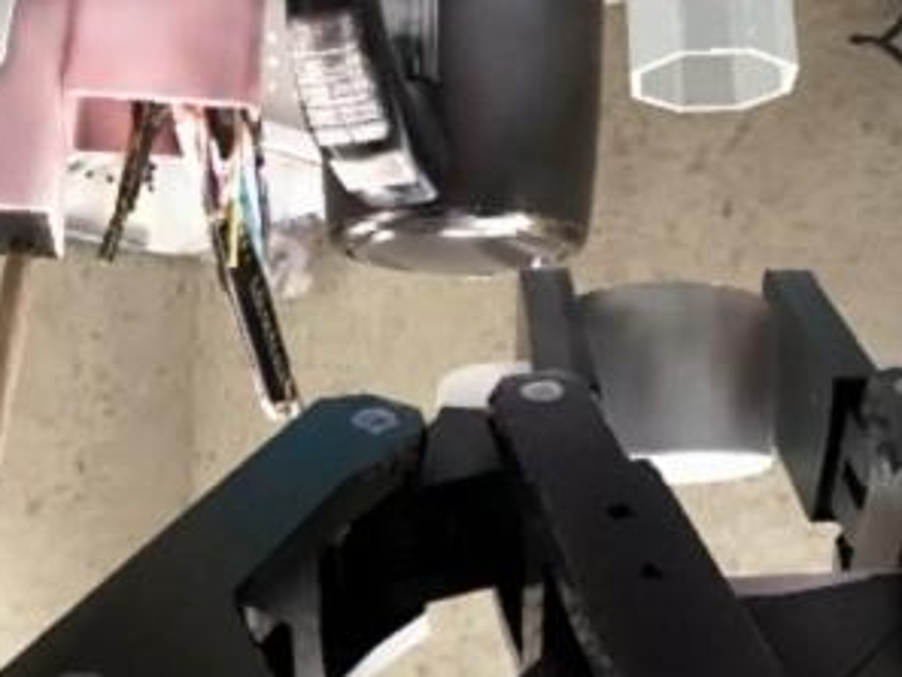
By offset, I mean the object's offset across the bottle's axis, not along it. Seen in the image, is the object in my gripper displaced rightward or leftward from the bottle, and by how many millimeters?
Leftward, 9 mm

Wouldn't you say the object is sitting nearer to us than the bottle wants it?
No

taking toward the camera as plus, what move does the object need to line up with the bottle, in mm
+3 mm

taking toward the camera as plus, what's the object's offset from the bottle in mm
-3 mm

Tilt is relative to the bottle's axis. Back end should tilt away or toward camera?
away

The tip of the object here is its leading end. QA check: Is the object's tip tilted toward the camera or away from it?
The tip is tilted 5° away from the camera.

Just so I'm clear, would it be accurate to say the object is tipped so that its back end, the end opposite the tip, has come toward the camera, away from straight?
Yes
